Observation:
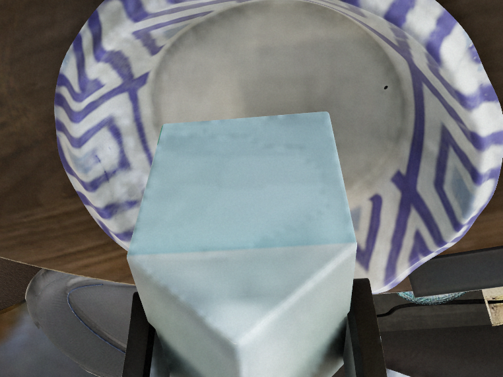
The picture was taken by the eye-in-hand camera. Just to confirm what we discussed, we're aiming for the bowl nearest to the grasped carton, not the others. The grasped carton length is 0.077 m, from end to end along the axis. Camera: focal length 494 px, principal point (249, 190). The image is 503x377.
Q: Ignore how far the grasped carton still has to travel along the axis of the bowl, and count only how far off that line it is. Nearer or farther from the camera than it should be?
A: nearer
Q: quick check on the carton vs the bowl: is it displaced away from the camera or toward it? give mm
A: toward the camera, 4.5 mm
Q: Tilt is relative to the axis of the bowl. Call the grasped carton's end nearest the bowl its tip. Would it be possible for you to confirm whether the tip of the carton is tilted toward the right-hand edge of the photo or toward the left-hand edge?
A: It is tilted toward the left-hand edge.
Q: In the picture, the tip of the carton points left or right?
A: left
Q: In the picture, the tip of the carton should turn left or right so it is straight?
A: right
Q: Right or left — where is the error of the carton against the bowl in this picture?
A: Left
